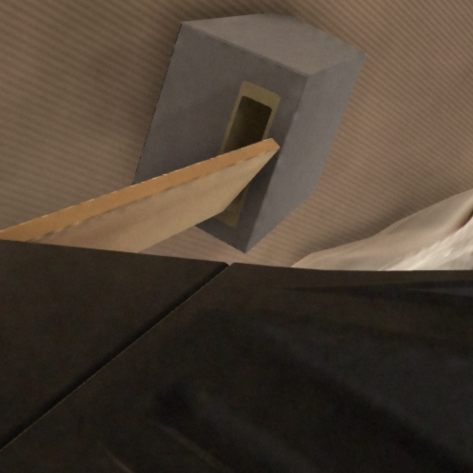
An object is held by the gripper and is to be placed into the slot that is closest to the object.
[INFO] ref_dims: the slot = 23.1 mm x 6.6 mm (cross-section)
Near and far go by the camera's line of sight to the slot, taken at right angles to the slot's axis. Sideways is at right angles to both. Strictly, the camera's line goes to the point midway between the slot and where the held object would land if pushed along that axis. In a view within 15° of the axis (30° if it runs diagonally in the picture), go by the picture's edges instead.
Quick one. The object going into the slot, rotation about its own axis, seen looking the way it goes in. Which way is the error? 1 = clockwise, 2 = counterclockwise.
1
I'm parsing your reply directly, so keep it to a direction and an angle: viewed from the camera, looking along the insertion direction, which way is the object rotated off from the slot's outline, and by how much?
clockwise 21°
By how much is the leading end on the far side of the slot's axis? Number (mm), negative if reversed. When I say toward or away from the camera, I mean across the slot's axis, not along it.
-0.9
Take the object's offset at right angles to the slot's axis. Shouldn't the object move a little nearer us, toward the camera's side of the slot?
No
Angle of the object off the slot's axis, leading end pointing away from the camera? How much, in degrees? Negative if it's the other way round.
-4
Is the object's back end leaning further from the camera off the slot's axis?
yes
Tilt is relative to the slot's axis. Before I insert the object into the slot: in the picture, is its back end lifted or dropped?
Lifted
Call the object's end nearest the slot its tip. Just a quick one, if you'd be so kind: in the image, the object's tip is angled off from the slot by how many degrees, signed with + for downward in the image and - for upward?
+5°
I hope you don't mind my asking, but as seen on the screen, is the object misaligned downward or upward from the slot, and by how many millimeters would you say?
Downward, 4.1 mm
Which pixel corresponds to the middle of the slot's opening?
(239, 155)
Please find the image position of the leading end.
(246, 175)
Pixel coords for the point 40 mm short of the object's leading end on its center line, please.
(109, 232)
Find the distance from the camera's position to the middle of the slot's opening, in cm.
13.7 cm
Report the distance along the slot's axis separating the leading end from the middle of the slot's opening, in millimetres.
3.5 mm
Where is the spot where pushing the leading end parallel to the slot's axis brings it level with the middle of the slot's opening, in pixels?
(253, 171)
